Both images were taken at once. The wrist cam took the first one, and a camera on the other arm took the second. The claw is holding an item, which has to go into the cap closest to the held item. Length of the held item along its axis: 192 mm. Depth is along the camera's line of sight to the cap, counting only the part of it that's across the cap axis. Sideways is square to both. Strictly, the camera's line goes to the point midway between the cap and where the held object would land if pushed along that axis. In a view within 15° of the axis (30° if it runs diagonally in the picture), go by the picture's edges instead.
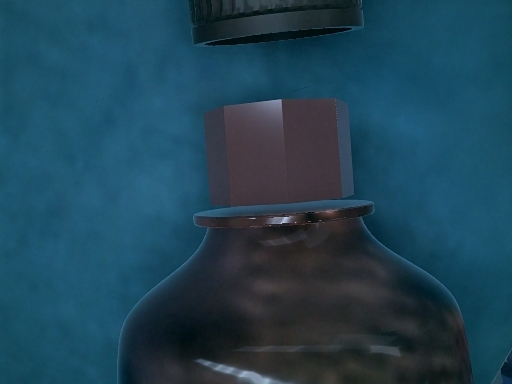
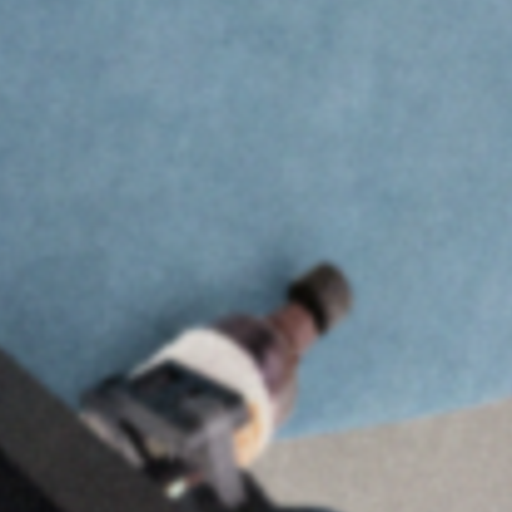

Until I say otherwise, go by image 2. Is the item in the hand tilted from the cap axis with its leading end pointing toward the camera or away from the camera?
away
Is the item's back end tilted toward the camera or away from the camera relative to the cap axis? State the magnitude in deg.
toward, 7.6°
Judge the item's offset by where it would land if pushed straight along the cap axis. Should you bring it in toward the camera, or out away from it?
Out away from it
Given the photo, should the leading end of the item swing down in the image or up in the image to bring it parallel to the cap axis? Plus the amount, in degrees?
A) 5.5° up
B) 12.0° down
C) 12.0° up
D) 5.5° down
D
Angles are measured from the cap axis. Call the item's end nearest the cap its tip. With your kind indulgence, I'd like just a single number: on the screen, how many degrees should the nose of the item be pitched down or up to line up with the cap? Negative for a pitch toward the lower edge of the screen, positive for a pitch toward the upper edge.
-5.5°
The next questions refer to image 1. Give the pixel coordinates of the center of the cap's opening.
(277, 36)
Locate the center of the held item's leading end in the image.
(275, 107)
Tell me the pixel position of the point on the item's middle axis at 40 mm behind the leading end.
(292, 333)
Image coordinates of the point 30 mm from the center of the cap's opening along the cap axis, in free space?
(293, 198)
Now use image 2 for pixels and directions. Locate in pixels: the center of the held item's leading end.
(296, 325)
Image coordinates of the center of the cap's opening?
(306, 310)
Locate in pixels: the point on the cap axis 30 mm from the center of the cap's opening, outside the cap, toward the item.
(262, 342)
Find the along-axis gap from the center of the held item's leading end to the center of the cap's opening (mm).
12.3 mm
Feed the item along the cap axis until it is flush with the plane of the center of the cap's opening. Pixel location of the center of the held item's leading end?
(314, 311)
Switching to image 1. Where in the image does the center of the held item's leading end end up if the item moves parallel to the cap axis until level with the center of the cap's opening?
(268, 35)
